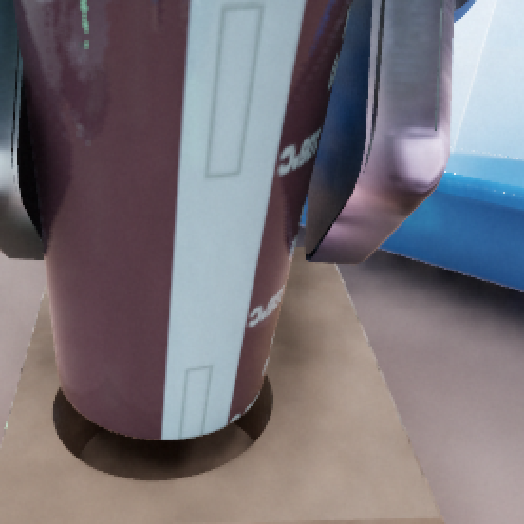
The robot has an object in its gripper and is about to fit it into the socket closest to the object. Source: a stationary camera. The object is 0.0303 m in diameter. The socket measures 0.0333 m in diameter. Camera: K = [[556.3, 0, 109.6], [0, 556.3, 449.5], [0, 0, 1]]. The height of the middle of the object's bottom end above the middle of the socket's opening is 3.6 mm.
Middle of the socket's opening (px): (159, 397)
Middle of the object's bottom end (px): (159, 371)
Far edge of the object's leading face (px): (154, 313)
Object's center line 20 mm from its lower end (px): (166, 245)
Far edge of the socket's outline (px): (154, 333)
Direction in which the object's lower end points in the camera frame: [0.02, 0.68, 0.74]
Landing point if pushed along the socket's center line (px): (160, 389)

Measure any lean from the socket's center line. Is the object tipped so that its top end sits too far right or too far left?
right

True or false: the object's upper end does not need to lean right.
true

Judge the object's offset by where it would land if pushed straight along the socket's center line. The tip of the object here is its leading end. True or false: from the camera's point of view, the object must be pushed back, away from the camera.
False

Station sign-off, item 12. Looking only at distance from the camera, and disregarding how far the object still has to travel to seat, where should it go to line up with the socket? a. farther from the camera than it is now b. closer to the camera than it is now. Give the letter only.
b
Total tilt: 7 degrees
